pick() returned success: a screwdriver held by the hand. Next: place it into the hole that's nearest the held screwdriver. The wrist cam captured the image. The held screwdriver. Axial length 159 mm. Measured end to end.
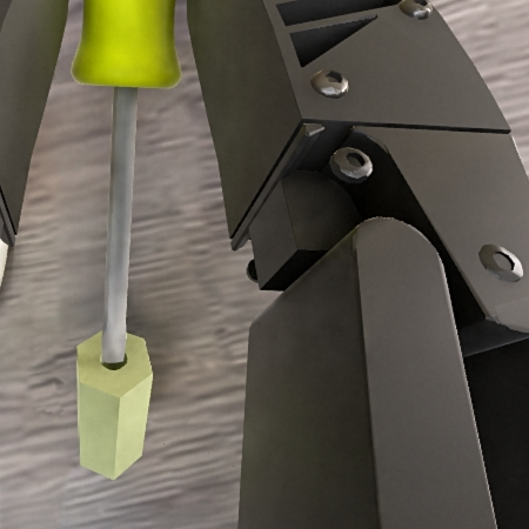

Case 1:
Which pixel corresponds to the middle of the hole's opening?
(113, 359)
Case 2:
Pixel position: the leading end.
(112, 361)
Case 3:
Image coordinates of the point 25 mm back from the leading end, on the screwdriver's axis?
(117, 273)
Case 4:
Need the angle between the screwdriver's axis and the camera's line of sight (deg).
53.8
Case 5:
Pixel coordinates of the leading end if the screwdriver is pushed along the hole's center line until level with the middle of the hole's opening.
(112, 364)
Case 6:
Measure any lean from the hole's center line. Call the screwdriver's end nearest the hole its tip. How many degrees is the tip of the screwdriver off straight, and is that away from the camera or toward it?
18.6°, toward the camera
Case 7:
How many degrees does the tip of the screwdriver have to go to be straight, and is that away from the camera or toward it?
18.6°, away from the camera
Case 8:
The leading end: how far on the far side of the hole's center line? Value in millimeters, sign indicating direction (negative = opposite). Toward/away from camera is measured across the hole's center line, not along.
-1.6
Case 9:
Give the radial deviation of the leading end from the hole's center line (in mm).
1.6
